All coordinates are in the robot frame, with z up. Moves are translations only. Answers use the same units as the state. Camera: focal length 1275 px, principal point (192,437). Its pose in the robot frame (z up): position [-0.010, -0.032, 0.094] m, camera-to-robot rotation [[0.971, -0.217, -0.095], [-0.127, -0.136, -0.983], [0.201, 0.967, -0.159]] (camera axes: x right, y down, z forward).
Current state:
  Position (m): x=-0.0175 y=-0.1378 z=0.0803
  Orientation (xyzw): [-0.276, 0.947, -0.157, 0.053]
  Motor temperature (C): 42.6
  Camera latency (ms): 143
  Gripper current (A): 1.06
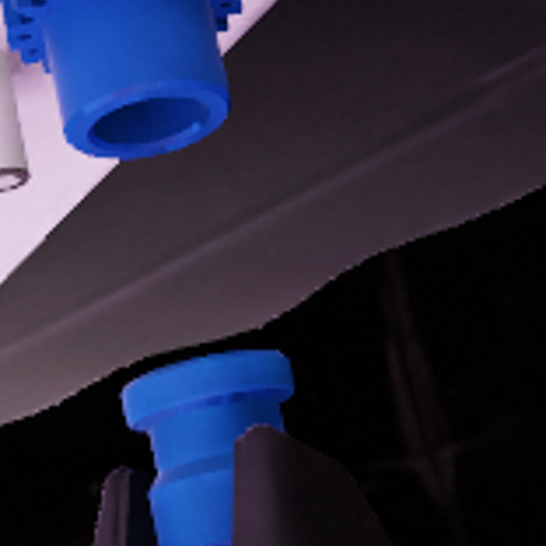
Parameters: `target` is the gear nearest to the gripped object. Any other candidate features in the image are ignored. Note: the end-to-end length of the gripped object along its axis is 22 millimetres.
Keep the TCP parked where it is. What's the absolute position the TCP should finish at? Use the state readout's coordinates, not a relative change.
x=-0.0175 y=-0.1378 z=0.0803
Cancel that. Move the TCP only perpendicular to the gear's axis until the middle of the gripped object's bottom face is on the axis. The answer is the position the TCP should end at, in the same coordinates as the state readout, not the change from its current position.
x=-0.0179 y=-0.1395 z=0.0803
